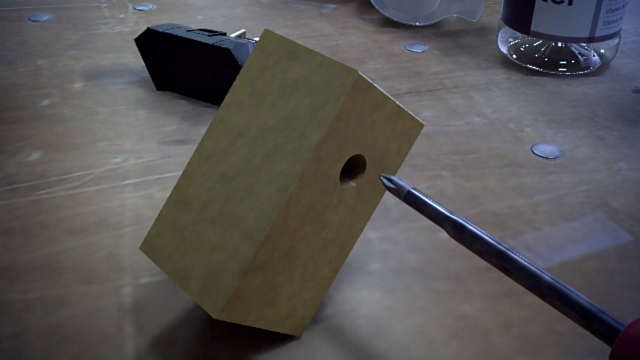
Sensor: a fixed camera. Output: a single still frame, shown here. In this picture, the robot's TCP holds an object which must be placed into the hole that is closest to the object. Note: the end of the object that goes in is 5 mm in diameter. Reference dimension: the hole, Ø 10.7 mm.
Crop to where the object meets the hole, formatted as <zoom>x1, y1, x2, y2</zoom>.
<zoom>300, 90, 490, 280</zoom>
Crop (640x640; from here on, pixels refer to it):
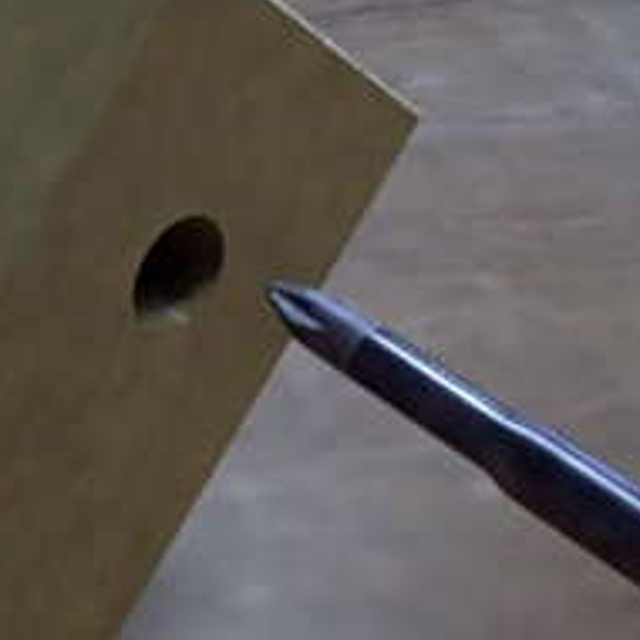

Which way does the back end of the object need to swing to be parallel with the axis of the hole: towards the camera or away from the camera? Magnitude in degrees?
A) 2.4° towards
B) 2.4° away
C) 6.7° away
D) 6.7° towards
A
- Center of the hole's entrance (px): [179, 273]
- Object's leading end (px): [272, 289]
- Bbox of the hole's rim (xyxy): [132, 215, 224, 330]
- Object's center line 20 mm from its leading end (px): [453, 411]
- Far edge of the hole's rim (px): [211, 291]
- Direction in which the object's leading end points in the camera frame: [-0.66, -0.48, 0.59]
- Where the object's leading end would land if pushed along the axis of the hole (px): [198, 247]
